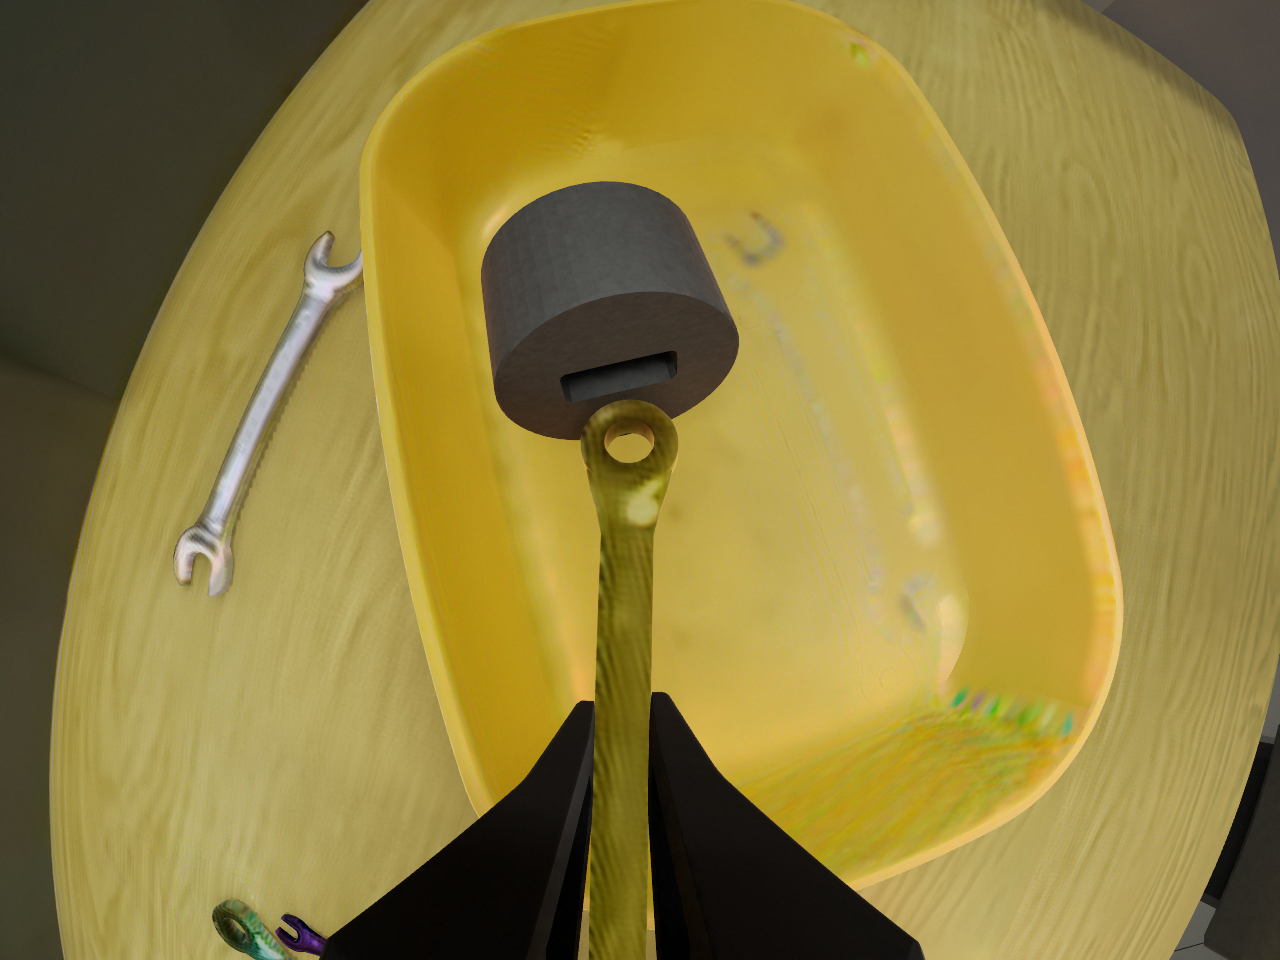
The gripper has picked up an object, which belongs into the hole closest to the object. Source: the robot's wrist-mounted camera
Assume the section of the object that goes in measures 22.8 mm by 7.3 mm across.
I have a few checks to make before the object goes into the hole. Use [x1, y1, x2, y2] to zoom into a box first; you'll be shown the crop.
[370, 230, 910, 770]
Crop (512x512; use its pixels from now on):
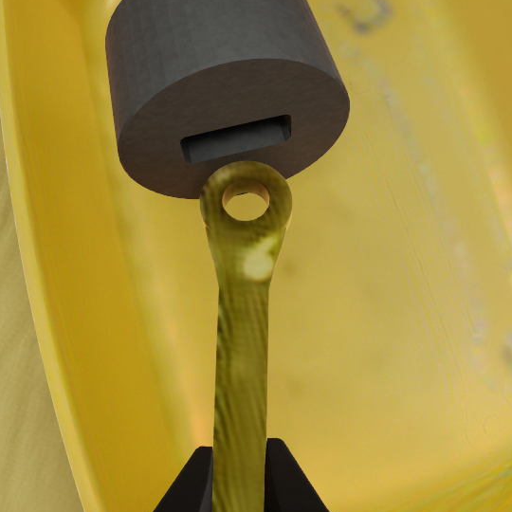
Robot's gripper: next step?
Tilt the object's back end 14 degrees right, pivoting on its leading end. Shift the object 6.9 mm to the near side. Then push it straight in.
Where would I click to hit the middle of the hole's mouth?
(237, 139)
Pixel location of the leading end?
(247, 166)
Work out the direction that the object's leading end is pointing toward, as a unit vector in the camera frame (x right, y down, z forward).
[0.01, -0.91, 0.40]
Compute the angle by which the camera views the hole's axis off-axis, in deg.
56 degrees
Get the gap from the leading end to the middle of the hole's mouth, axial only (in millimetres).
4.1 mm
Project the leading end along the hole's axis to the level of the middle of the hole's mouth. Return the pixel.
(243, 152)
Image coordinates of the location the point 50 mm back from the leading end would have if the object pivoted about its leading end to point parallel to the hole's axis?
(298, 354)
